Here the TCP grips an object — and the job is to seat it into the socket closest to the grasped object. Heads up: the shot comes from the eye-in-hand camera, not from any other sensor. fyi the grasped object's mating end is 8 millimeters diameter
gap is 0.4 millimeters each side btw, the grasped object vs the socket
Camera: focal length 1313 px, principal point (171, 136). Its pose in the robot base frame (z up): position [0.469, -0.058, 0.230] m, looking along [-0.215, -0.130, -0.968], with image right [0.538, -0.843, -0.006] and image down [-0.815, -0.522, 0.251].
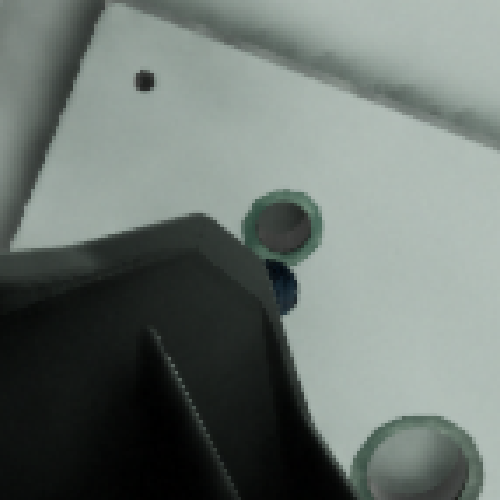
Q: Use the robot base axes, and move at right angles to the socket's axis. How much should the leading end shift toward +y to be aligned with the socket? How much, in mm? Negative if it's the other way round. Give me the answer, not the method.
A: -5
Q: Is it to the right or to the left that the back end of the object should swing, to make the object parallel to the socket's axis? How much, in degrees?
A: Unclear from this view: probably between 8° right and 58° right. I'd look again from closer, or from another side.
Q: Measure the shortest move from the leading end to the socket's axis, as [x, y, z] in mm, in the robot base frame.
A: [0.5, -4.6, 0.0]
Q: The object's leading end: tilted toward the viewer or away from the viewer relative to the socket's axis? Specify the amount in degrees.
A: Can't tell exactly from this view: probably between 7° away and 57° away. I'd look again from closer, or from another side.
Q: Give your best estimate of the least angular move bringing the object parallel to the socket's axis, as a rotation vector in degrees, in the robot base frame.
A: [31, 6, 0]
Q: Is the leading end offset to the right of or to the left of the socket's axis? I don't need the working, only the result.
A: left
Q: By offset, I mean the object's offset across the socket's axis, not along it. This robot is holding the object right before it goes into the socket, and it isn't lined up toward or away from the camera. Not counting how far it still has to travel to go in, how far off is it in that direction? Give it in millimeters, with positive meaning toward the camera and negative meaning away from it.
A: +3 mm
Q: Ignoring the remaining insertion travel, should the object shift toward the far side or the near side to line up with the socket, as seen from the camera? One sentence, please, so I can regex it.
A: It should shift toward the far side.
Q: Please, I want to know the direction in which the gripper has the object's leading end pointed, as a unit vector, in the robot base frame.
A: [0.09, -0.52, -0.85]
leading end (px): (272, 288)
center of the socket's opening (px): (283, 227)
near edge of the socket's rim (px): (278, 201)
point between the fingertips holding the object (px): (177, 266)
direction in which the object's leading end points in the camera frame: [0.50, -0.02, 0.87]
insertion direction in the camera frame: [0.01, -0.25, 0.97]
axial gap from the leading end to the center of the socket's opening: 32 mm
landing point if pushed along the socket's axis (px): (258, 214)
